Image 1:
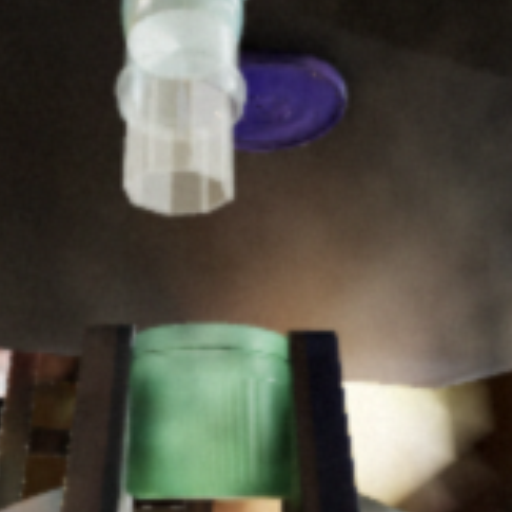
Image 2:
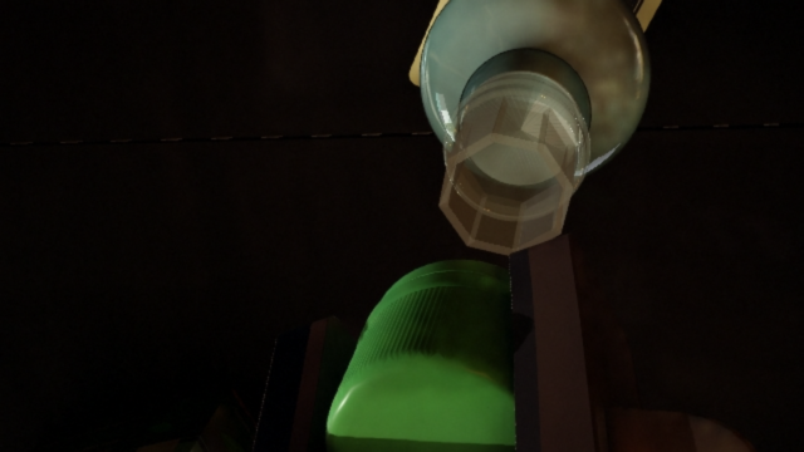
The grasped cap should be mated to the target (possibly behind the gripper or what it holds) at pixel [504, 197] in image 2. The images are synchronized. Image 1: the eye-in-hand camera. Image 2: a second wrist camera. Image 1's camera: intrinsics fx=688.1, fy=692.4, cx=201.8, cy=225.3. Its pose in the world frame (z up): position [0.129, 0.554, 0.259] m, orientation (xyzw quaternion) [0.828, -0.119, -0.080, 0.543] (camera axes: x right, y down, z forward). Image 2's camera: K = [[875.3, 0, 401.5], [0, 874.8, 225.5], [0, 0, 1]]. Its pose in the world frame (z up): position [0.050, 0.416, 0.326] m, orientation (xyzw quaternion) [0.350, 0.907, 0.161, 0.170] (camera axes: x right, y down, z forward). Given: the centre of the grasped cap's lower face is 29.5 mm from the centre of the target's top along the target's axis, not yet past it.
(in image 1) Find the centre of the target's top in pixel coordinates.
[179, 192]
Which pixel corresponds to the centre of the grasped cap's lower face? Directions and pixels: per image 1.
[209, 342]
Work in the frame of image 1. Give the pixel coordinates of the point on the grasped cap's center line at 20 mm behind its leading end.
[208, 478]
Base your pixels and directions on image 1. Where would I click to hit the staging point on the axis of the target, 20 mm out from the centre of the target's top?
[177, 297]
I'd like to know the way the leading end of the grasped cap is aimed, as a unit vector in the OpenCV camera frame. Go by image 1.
[0.01, -0.92, 0.39]
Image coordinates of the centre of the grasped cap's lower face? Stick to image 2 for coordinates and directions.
[467, 347]
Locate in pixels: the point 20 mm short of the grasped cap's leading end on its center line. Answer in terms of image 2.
[442, 446]
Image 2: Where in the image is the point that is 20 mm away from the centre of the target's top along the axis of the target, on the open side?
[490, 254]
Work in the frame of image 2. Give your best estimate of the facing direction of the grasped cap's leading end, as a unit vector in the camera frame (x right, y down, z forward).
[0.19, -0.40, 0.90]
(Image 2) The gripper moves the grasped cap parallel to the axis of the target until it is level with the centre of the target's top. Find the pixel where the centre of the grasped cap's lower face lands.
[491, 246]
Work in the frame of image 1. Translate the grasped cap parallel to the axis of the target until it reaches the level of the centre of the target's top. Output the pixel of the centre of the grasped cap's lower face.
[209, 175]
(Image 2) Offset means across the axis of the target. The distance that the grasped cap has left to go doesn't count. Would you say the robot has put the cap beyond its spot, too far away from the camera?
Yes
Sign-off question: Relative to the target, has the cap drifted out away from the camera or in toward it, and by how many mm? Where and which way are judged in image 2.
Out away from the camera, 8.6 mm
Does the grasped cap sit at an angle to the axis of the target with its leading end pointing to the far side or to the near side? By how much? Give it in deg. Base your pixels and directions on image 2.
far side, 0.9°
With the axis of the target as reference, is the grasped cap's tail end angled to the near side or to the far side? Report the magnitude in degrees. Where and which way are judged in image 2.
near side, 0.9°
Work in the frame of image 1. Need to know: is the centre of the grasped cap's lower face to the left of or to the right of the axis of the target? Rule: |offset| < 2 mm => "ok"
right
